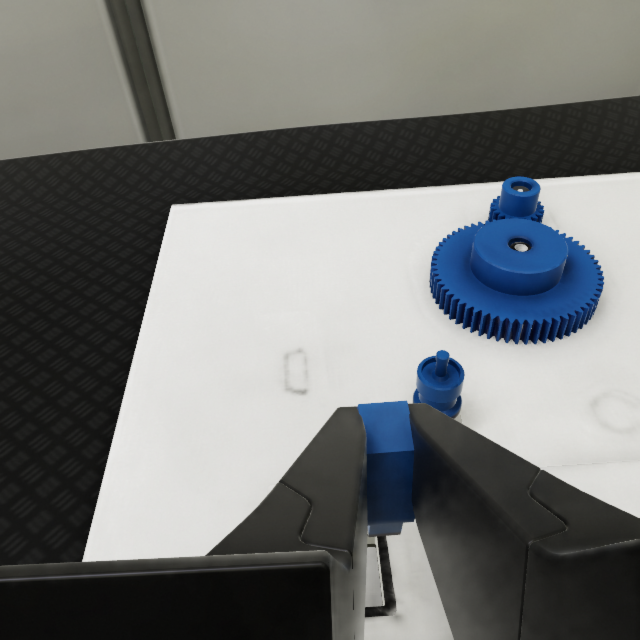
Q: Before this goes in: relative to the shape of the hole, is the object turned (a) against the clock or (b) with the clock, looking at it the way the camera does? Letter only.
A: a
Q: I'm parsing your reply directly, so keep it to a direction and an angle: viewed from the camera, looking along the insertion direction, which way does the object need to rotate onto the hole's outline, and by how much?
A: clockwise 2°
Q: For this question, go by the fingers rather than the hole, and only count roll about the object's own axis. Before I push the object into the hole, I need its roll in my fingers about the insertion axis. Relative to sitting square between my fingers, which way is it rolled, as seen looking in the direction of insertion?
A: Counterclockwise
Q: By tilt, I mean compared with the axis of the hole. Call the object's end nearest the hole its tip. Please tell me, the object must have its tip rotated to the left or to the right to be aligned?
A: To the right.
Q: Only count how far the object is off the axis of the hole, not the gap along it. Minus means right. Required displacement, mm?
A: 3 mm
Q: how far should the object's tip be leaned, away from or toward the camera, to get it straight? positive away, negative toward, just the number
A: -7°
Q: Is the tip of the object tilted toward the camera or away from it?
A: away
